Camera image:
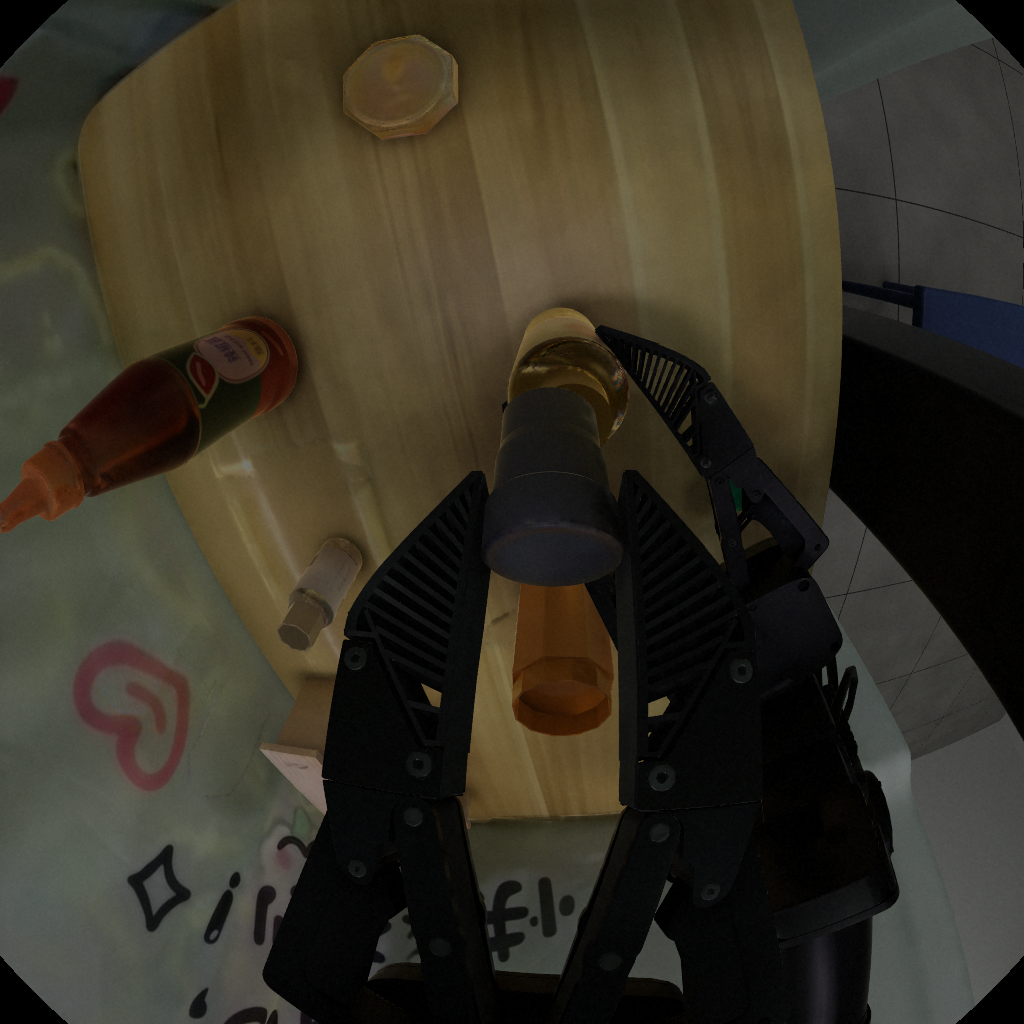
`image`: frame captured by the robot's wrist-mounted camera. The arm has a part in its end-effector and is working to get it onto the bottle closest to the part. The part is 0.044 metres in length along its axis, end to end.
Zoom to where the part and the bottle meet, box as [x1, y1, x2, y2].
[350, 300, 640, 590]
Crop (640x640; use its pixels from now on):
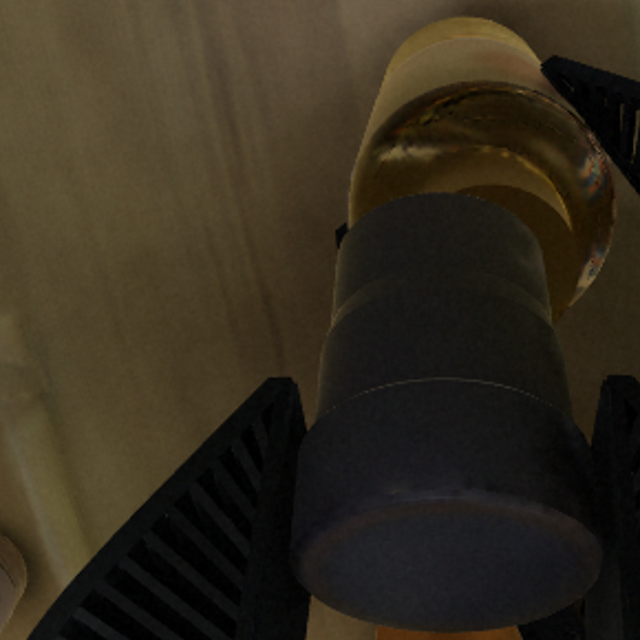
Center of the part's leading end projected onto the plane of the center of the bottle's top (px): [440, 241]
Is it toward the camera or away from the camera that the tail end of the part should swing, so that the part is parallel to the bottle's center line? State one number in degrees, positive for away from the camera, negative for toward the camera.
-28
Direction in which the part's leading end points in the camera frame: [0.04, -0.85, 0.53]
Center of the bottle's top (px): [490, 269]
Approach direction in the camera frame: [0.07, -0.51, 0.86]
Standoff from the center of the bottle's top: 10 mm
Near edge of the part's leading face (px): [430, 189]
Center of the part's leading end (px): [440, 265]
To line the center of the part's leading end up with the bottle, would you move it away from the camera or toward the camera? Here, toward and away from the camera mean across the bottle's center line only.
Away
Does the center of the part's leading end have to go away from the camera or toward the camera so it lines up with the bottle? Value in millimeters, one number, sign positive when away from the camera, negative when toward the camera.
5
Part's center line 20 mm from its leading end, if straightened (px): [440, 324]
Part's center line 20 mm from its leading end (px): [441, 389]
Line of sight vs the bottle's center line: 20°
